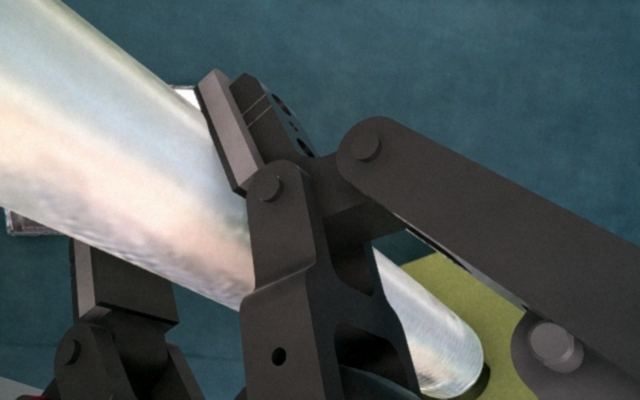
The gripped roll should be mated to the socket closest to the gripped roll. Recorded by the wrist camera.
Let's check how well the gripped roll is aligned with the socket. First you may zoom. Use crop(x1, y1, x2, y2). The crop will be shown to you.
crop(370, 260, 510, 400)
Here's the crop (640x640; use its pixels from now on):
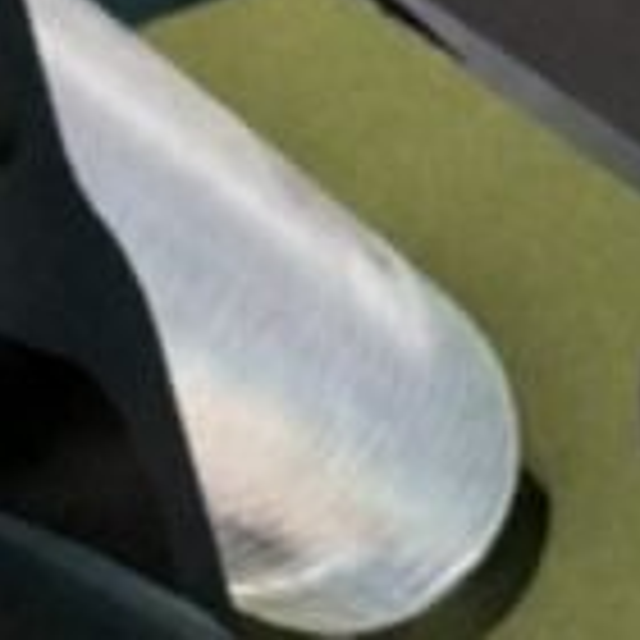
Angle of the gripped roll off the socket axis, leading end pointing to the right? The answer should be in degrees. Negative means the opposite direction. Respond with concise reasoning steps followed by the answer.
Leading end at (346, 449)
20 mm back along its center line: (259, 396)
If it were straight, that would be at (309, 367)
The difference has a component of 57.9 px to the left
At about 11.05 px/mm, that's 57.9 / 11.05 = 5.2 mm
Its rear end leans asin(5.2 / 20) = 15° that way, so its leading end points to the right
Final answer: +15
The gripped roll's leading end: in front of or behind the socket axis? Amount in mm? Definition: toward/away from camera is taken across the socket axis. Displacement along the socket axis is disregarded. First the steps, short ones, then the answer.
Leading end at (346, 449), socket at (349, 488)
Gap along the axis ≈ 5.8 mm
Pushed straight in, it lands at (356, 471)
Its miss has a component of 13.5 px away from the viewer
Scale that way ≈ 10.13 px/mm
Offset = 13.5 / 10.13 = 1.3 mm
Final answer: 1.3 mm behind
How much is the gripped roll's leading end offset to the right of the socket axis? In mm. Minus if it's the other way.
+1.3
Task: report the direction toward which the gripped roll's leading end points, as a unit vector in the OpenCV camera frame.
[0.57, 0.45, 0.69]
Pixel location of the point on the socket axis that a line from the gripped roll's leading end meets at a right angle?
(339, 466)
